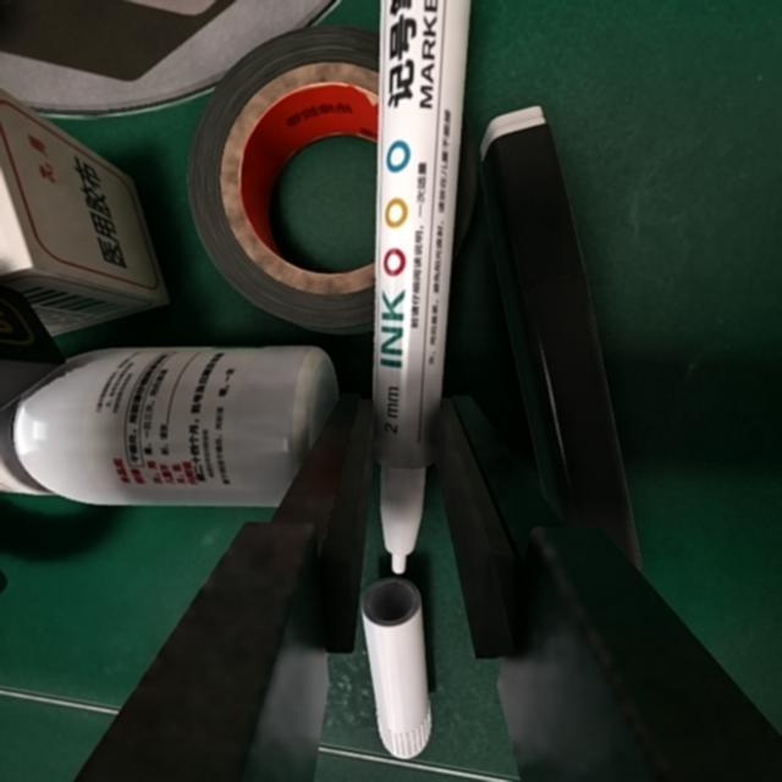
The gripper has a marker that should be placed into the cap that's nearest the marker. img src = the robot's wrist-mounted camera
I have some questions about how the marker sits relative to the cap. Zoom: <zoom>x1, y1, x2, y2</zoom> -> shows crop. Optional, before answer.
<zoom>310, 470, 500, 660</zoom>
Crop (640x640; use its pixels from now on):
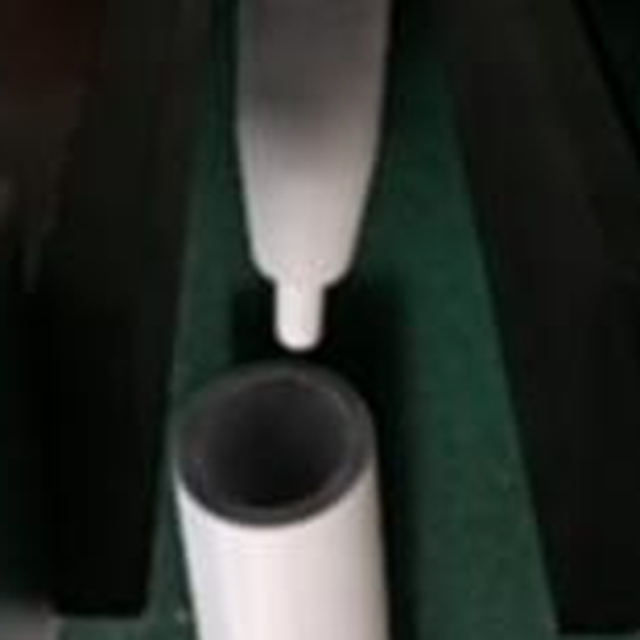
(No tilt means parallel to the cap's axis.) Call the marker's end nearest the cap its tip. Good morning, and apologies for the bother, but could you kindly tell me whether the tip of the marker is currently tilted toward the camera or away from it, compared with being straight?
Away
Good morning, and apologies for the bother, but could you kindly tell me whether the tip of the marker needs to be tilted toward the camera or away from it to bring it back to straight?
Toward
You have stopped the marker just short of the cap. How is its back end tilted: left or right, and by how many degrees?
Right, 7°
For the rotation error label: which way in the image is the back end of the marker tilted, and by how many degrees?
Right, 7°
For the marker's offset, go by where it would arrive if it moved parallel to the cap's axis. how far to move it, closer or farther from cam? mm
closer, 3.3 mm
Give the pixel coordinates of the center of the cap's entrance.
(272, 436)
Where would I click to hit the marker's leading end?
(297, 343)
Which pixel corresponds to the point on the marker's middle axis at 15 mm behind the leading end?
(306, 169)
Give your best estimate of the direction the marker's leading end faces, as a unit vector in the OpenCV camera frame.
[-0.03, 0.97, 0.25]
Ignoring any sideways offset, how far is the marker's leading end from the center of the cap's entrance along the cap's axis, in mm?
4.6 mm
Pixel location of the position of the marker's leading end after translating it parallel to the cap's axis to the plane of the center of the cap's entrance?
(303, 395)
